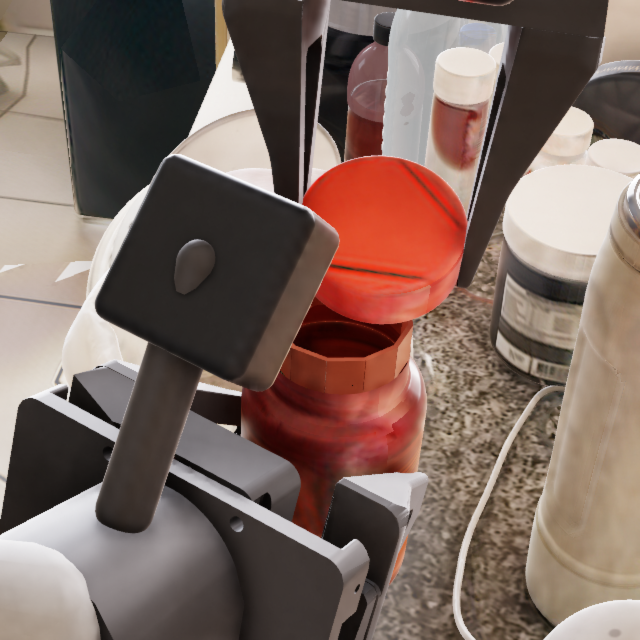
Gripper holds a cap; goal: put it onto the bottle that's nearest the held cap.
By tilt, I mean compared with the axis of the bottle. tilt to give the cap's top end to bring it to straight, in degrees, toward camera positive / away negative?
-18°

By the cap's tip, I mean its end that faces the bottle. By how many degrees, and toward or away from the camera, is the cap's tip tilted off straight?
18 degrees, away from the camera.

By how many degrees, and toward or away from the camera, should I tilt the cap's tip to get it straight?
18 degrees, toward the camera.

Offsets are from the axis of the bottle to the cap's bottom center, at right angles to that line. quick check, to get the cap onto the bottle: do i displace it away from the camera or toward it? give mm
toward the camera, 10.6 mm

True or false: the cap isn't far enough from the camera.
False

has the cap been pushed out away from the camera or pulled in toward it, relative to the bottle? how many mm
pushed out away from the camera, 10.6 mm

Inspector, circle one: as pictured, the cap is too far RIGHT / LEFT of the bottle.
Right

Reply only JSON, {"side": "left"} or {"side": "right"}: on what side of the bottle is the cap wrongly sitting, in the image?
{"side": "right"}

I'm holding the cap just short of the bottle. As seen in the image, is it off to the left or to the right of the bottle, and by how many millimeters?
To the right, 9.6 mm
